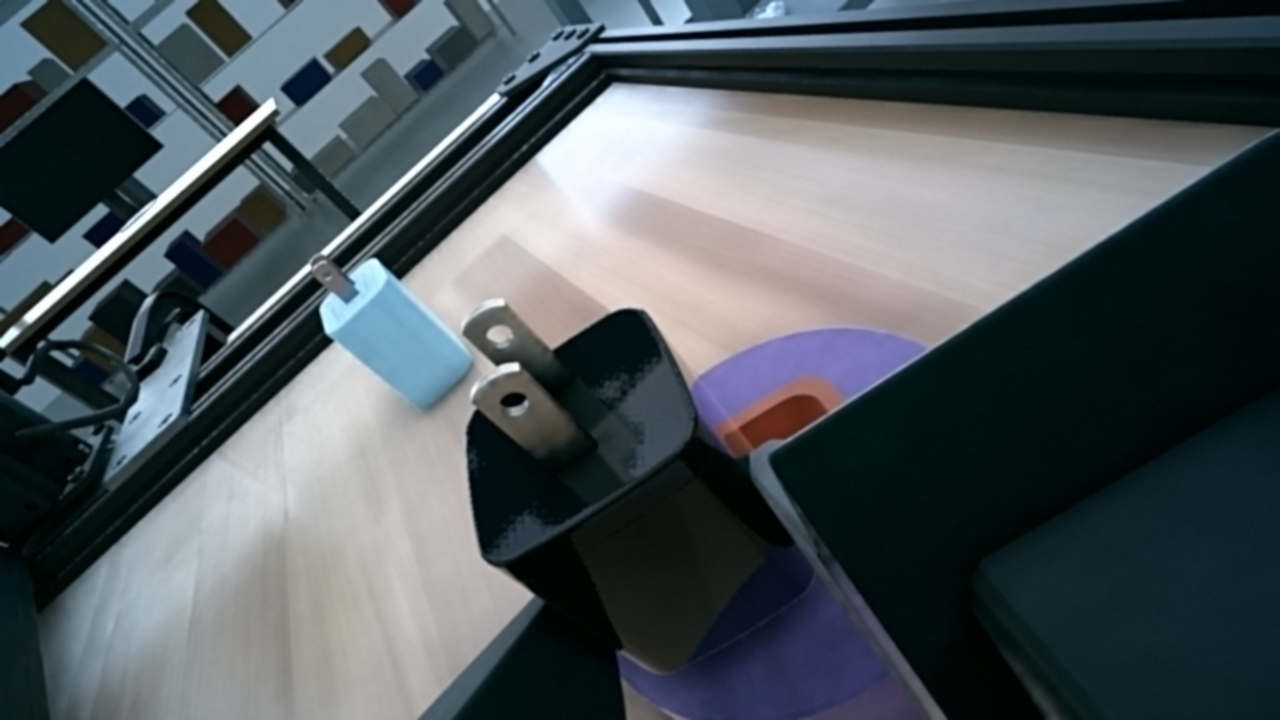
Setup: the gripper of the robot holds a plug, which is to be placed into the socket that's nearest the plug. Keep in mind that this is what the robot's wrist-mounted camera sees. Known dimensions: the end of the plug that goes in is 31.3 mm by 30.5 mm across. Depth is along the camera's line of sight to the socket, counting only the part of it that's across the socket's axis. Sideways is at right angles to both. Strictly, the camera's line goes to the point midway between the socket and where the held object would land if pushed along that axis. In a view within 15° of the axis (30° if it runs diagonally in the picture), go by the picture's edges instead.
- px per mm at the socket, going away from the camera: 4.3
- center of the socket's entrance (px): (761, 491)
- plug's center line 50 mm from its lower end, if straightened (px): (492, 349)
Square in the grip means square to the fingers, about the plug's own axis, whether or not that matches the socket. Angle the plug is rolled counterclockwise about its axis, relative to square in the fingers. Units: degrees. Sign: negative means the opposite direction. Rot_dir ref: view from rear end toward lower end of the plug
0
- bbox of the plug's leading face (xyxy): [600, 435, 835, 693]
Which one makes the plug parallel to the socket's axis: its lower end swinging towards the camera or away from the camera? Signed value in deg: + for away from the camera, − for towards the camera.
-6
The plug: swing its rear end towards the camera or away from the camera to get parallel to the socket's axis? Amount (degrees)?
away, 6°
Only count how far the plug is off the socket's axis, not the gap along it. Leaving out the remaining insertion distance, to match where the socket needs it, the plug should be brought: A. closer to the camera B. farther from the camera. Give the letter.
B
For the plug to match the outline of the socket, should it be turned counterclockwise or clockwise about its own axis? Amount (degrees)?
clockwise, 1°
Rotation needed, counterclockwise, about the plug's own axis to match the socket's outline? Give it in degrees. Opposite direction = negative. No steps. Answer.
-1
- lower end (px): (703, 554)
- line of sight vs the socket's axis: 43°
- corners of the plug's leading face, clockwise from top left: (600, 530), (752, 435), (835, 584), (647, 693)
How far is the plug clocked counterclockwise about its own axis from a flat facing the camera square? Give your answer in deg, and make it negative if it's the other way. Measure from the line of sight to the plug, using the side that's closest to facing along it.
-20
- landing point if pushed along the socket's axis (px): (728, 578)
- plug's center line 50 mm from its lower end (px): (506, 365)
